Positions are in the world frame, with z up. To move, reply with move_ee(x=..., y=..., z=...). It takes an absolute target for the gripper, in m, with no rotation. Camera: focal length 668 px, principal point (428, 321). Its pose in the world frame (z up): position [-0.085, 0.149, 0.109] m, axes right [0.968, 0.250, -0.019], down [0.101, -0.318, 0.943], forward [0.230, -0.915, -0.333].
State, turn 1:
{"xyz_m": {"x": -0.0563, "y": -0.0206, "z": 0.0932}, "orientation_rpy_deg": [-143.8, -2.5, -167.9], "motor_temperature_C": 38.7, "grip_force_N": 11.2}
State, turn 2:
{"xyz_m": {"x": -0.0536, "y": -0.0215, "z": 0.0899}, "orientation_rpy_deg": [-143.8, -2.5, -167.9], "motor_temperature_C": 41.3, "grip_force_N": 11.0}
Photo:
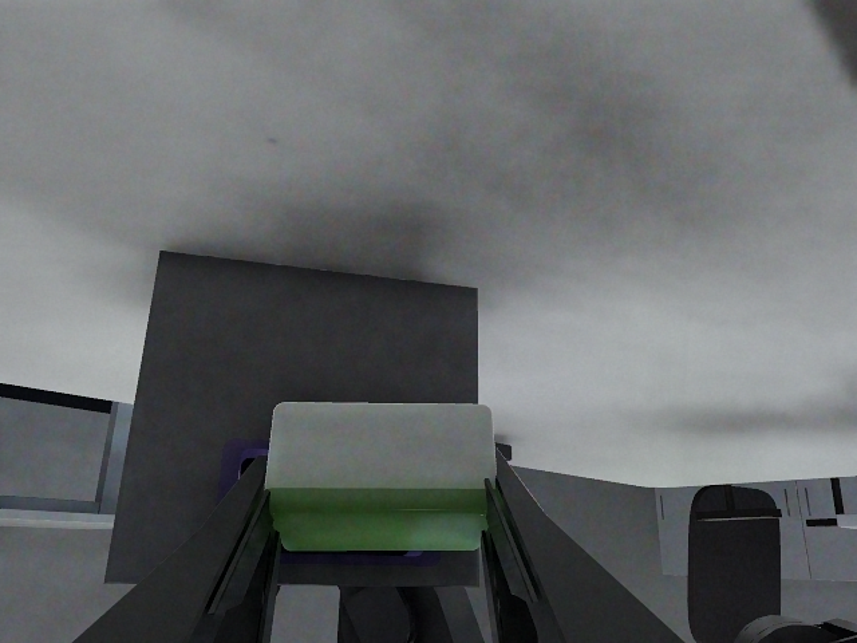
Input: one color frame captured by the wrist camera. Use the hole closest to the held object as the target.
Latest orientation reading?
[-143.8, -2.5, -167.9]
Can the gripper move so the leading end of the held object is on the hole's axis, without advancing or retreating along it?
move_ee(x=-0.0661, y=-0.0215, z=0.0897)
